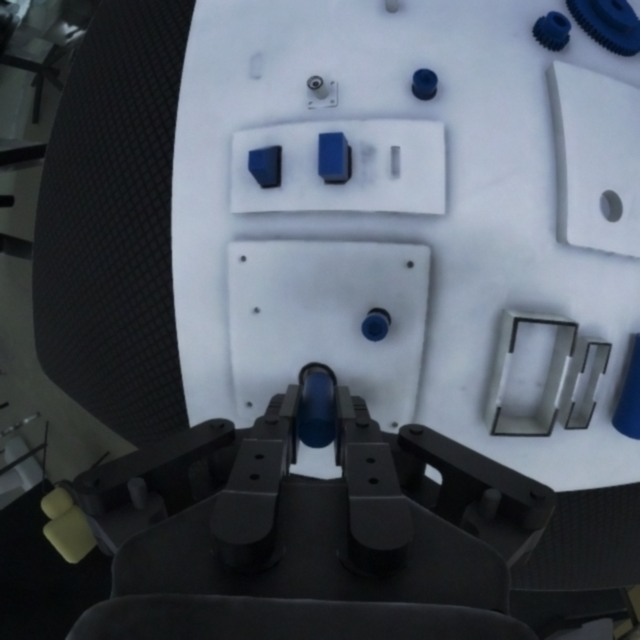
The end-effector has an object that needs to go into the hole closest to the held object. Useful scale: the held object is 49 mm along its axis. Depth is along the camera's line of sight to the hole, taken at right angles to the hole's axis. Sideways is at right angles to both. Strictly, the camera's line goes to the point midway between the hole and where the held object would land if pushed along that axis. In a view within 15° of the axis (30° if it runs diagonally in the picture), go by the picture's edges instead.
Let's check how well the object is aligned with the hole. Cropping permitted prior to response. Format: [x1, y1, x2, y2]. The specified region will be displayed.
[250, 340, 370, 460]
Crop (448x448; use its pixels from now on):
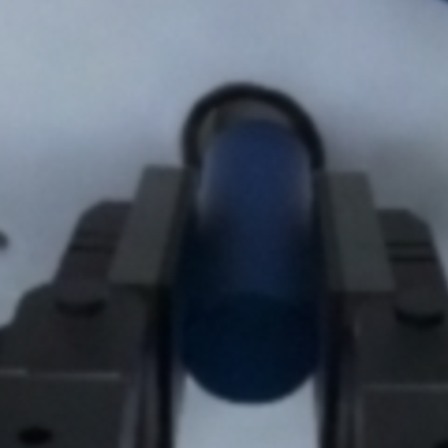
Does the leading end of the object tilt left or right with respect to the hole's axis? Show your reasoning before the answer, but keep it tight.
Leading end at (256, 165)
30 mm back along its center line: (253, 267)
If it were straight, that would be at (197, 261)
The difference has a component of 50.0 px right
At about 7.94 px/mm, that's 50.0 / 7.94 = 6.3 mm
Its rear end leans asin(6.3 / 30) = 12° that way, so its leading end points left
=> left
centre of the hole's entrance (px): (250, 152)
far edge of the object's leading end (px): (232, 206)
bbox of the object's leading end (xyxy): [204, 117, 309, 212]
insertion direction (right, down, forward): [0.25, -0.23, 0.94]
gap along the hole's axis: 4.4 mm
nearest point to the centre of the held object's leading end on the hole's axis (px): (243, 164)
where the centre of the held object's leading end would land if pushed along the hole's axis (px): (264, 154)
